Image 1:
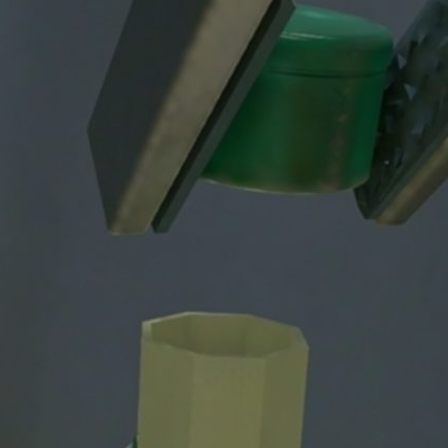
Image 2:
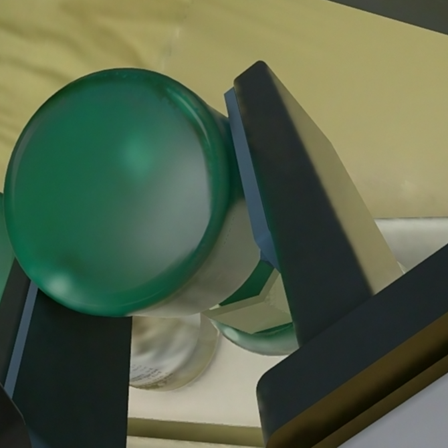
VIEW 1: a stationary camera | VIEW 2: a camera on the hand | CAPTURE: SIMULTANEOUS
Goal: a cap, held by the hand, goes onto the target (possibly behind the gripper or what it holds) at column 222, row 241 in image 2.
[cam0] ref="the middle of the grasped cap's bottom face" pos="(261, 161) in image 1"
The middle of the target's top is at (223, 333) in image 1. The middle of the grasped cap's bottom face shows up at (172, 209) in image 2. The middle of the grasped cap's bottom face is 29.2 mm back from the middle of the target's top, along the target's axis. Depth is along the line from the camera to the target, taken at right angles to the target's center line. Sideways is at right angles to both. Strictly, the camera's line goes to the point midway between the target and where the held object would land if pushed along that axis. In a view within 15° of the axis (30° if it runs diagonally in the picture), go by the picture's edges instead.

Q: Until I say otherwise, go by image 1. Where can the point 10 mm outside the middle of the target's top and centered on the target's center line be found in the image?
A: (227, 275)
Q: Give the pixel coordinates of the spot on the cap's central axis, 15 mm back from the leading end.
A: (273, 67)
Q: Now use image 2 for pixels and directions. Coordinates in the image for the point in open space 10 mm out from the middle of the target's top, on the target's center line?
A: (199, 228)
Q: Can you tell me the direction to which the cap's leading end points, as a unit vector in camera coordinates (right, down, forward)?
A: [0.35, 0.21, 0.91]
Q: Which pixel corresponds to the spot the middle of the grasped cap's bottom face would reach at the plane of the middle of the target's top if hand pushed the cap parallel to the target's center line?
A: (245, 249)
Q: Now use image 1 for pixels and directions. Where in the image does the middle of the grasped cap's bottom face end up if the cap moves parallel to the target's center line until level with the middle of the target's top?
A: (249, 339)
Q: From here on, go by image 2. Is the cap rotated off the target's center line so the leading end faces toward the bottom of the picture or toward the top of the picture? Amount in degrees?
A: up, 4°
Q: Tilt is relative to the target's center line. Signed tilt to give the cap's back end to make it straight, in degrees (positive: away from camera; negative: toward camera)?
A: +8°
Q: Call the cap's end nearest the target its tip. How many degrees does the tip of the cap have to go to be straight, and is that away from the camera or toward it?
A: 8°, toward the camera
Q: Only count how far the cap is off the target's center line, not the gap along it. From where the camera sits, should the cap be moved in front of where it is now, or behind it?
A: behind
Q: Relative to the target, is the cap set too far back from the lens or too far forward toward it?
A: Too far forward toward the lens, 5 mm.
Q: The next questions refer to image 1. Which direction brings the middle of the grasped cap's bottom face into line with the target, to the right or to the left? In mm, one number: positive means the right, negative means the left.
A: -4
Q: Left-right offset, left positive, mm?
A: -4 mm
